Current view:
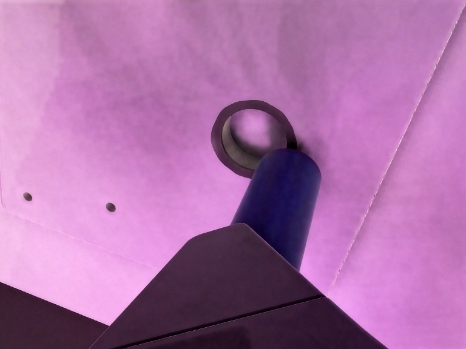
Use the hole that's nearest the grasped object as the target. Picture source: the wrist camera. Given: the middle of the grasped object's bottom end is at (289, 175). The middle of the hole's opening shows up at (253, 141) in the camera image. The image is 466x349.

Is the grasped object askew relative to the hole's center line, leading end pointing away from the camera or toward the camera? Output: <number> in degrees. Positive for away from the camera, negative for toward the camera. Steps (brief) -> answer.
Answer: Leading end at (289, 175)
20 mm back along its center line: (270, 227)
If it were straight, that would be at (272, 220)
The difference has a component of 8.1 px away from the camera
At about 3.86 px/mm, that's 8.1 / 3.86 = 2.1 mm
Its tail end leans asin(2.1 / 20) = 6° that way, so its leading end points toward the camera
Answer: -6

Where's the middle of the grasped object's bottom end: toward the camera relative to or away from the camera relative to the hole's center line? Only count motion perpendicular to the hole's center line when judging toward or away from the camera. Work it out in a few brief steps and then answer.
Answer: Leading end at (289, 175), hole at (253, 141)
Gap along the axis ≈ 4.2 mm
Pushed straight in, it lands at (291, 167)
Its miss has a component of 8.0 px away from the camera
Scale that way ≈ 3.49 px/mm
Offset = 8.0 / 3.49 = 2.3 mm
Answer: away

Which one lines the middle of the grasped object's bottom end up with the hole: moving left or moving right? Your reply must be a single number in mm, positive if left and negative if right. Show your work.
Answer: Leading end at (289, 175), hole at (253, 141)
Gap along the axis ≈ 4.2 mm
Pushed straight in, it lands at (291, 167)
Its miss has a component of 46.0 px right
Scale that way ≈ 3.96 px/mm
Offset = 46.0 / 3.96 = 11.6 mm
Answer: 11.6

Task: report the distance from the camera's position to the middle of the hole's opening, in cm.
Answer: 11.4 cm

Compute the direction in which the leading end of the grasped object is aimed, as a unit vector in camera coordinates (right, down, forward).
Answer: [0.29, -0.55, 0.78]
